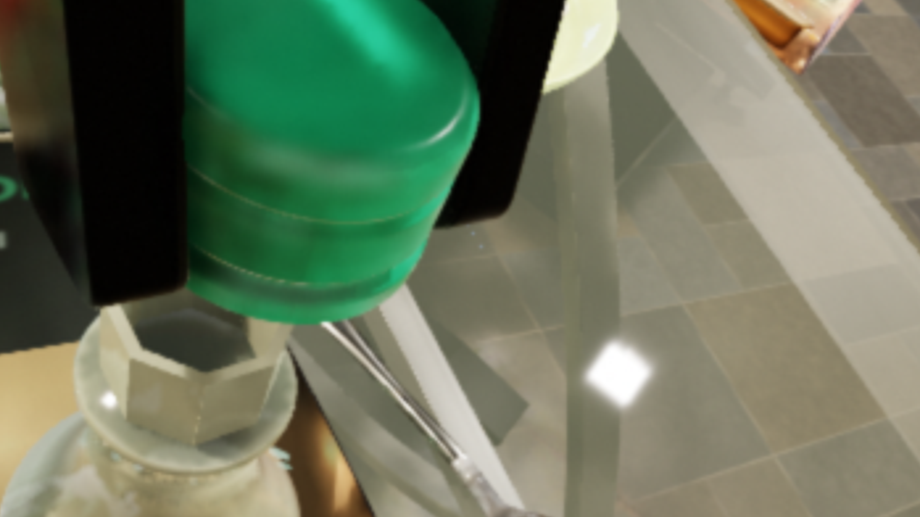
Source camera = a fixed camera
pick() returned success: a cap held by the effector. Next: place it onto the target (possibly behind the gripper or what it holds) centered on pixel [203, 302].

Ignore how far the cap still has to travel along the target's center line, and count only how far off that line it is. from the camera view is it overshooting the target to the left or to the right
to the right

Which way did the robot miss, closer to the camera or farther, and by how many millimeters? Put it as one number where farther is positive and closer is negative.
-3.7 mm
